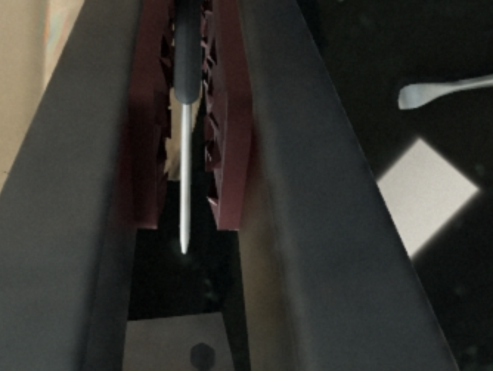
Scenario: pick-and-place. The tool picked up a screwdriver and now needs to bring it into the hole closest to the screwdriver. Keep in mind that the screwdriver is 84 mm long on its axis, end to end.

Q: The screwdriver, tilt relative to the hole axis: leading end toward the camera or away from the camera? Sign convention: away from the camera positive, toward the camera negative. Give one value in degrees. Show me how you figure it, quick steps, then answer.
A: If it were straight, the screwdriver would be seen about 39° from end-on
It's seen about 46° from end-on
Its rear end leans 46 - 39 = 7° away from the camera, so its leading end points toward the camera
Answer: -7
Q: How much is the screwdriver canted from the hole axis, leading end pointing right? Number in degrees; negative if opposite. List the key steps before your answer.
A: Leading end at [184, 251]
30 mm back along its center line: [186, 110]
If it were straight, that would be at [196, 122]
The difference has a component of 12.1 px left
At about 5.99 px/mm, that's 12.1 / 5.99 = 2.0 mm
Its rear end leans asin(2.0 / 30) = 4° that way, so its leading end points right
Answer: 4
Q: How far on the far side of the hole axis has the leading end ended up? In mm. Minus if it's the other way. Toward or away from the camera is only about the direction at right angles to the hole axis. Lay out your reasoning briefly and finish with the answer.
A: Leading end at [184, 251], hole at [202, 356]
Gap along the axis ≈ 24.8 mm
Pushed straight in, it lands at [176, 334]
Its miss has a component of 17.6 px away from the camera
Scale that way ≈ 5.01 px/mm
Offset = 17.6 / 5.01 = 3.5 mm
Answer: 3.5
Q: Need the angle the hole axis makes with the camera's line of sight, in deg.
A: 30 degrees
